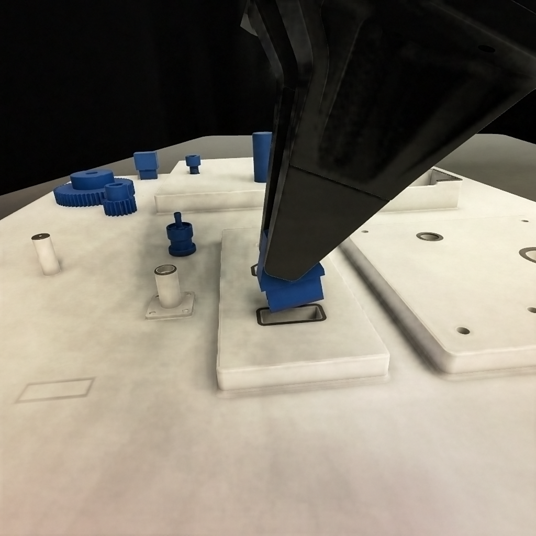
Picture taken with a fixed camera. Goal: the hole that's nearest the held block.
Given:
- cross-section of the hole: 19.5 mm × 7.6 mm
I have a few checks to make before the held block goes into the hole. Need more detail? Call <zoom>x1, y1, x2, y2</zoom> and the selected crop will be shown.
<zoom>220, 240, 360, 380</zoom>
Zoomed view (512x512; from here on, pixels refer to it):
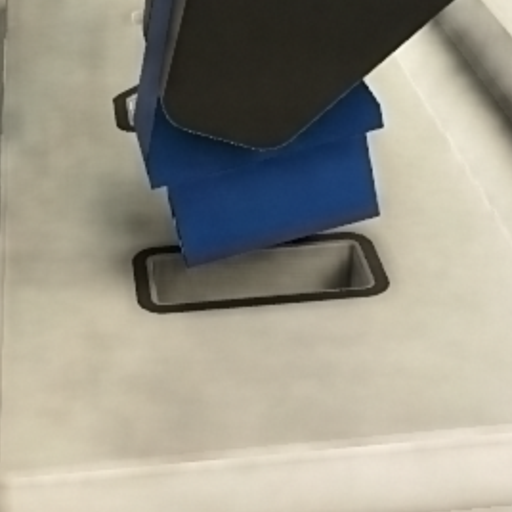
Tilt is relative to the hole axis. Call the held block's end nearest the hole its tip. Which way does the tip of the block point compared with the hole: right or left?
Right
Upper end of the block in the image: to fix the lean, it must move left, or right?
right
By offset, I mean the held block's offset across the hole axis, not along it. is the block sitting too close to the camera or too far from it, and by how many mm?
too far from the camera, 1.0 mm
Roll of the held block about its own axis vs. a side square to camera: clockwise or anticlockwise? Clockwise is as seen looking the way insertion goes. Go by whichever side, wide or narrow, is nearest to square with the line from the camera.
Anticlockwise
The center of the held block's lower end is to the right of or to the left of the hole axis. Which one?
Right
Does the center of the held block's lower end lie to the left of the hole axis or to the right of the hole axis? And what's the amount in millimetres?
1.6 mm right
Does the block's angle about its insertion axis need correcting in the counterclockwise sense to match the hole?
No.
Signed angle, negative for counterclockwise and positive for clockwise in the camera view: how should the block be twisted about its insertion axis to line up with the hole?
3°
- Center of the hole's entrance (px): (258, 270)
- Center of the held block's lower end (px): (276, 223)
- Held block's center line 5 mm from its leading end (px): (266, 177)
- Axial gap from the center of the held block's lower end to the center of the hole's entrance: 4.5 mm
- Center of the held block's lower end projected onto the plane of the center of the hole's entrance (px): (276, 264)
